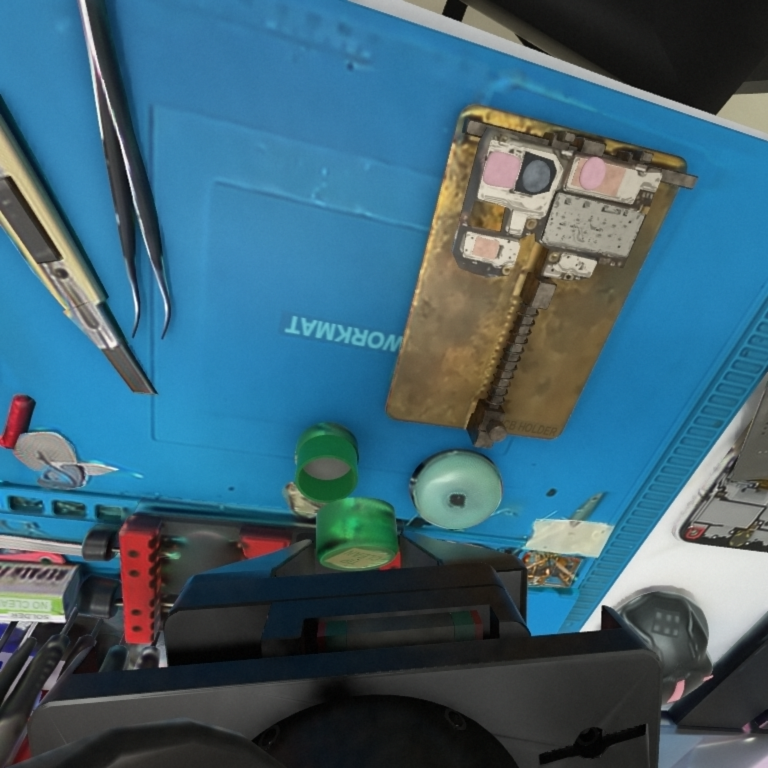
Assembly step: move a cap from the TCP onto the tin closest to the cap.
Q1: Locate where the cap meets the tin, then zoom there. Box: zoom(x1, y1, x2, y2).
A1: zoom(270, 420, 460, 610)
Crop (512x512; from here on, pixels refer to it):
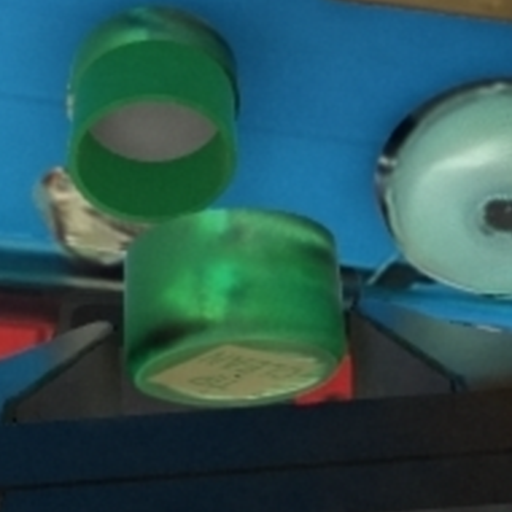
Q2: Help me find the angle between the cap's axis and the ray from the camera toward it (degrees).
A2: 66.7°
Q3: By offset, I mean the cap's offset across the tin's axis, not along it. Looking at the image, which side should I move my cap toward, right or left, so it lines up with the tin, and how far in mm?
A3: Left, 11.4 mm
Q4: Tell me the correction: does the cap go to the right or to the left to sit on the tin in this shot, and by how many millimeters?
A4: To the left, 11.4 millimeters
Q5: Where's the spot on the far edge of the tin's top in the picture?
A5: (154, 224)
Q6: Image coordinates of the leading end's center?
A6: (231, 254)
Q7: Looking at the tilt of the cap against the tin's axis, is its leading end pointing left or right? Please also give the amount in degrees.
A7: Left, 0.7°
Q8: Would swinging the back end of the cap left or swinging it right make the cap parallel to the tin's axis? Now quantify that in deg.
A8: Left, 0.7°
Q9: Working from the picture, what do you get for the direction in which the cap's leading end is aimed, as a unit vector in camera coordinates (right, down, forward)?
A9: [-0.08, -0.78, 0.62]
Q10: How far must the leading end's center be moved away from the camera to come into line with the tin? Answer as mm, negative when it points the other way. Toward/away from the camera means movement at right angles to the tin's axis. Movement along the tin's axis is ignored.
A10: 0.6
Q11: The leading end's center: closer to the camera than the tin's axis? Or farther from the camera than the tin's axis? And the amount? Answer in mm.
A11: Closer, 0.6 mm
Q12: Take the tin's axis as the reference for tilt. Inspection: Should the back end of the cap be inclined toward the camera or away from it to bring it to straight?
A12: The back end should be inclined 21.2° toward the camera.
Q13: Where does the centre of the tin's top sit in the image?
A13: (152, 161)
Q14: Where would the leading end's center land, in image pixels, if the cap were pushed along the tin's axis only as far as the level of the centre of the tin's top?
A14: (226, 155)
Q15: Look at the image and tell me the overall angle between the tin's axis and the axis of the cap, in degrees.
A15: 21.2°
